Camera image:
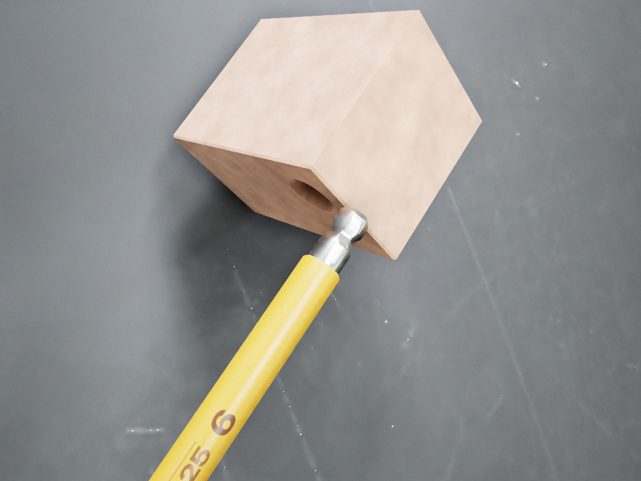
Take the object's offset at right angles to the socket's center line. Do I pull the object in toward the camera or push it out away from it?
Push it out away from the camera, 9 mm.
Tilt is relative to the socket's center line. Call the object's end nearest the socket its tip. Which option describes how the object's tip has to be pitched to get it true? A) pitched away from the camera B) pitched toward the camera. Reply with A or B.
B
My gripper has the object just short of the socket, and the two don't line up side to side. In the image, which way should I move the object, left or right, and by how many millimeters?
Left, 9 mm
